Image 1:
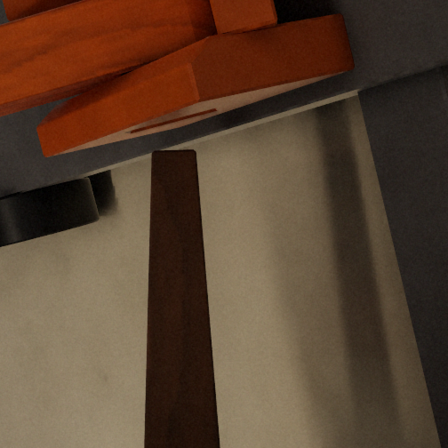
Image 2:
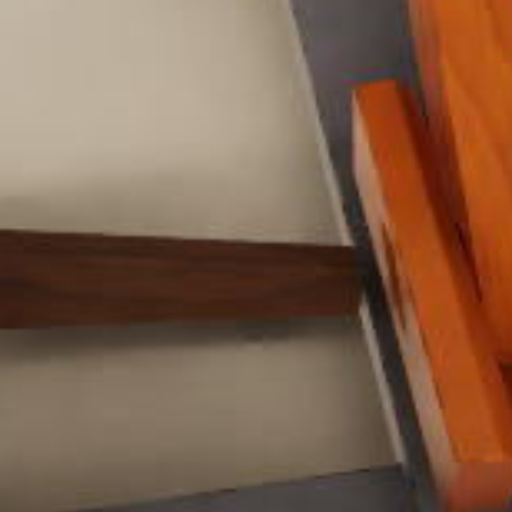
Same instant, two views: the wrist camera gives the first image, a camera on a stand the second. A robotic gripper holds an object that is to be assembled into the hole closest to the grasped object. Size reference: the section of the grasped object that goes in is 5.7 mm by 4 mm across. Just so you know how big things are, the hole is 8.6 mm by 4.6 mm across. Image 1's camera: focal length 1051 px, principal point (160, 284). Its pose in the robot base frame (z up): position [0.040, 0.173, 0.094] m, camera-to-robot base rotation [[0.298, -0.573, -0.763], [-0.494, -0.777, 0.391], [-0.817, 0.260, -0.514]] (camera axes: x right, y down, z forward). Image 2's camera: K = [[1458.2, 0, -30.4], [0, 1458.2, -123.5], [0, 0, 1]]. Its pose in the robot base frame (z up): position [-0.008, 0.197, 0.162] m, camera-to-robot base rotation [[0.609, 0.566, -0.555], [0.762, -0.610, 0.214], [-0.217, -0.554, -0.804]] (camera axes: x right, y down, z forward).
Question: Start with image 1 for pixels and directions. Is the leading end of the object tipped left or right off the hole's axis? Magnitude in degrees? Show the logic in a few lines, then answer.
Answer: Leading end at (173, 150)
30 mm back along its center line: (181, 421)
If it were straight, that would be at (245, 410)
The difference has a component of 64.1 px left
At about 8.93 px/mm, that's 64.1 / 8.93 = 7.2 mm
Its rear end leans asin(7.2 / 30) = 14° that way, so its leading end points right
=> right, 14°

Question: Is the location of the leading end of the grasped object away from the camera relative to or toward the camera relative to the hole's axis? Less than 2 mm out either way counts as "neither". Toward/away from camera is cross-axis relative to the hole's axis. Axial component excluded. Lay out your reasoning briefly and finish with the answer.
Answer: Image 1: leading end at (173, 150), hole at (170, 120)
Image 2: leading end at (357, 280), hole at (395, 276)
Let g be the gap along the axis, d the offset away from image 1's camera, and s the offset to the right in image 1
s ≈ -0.5 mm
In image 1 it looks 3.3 mm out along the axis: 1.0 g + 0.06 d = 3.3
In image 2 it looks -0.3 mm across the axis (down is positive): -0.62 d + 0.79 s = -0.3
Solving: g = 3.3 mm, d = -0.2 mm
=> neither

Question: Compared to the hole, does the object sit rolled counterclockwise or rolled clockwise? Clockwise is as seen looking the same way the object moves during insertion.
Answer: clockwise

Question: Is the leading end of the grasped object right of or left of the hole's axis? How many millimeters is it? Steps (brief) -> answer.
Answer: Leading end at (173, 150), hole at (170, 120)
Gap along the axis ≈ 3.3 mm
Pushed straight in, it lands at (165, 121)
Its miss has a component of 4.9 px left
Scale that way ≈ 9.15 px/mm
Offset = 4.9 / 9.15 = 0.5 mm
=> left, 0.5 mm

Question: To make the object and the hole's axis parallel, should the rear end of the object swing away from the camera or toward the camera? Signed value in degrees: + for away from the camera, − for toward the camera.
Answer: 2

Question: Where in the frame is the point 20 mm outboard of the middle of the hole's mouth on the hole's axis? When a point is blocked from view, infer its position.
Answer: (218, 295)

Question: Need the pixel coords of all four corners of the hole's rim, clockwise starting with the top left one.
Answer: (129, 131), (208, 108), (210, 110), (134, 132)

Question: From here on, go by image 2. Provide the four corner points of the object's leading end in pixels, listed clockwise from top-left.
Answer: (355, 243), (365, 270), (360, 317), (350, 288)

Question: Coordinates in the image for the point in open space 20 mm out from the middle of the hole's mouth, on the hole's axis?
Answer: (173, 316)

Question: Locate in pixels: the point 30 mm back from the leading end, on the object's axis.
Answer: (21, 279)

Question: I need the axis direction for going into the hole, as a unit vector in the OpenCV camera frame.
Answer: [0.97, -0.22, -0.13]

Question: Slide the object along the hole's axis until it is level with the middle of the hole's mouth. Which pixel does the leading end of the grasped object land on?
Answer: (394, 273)
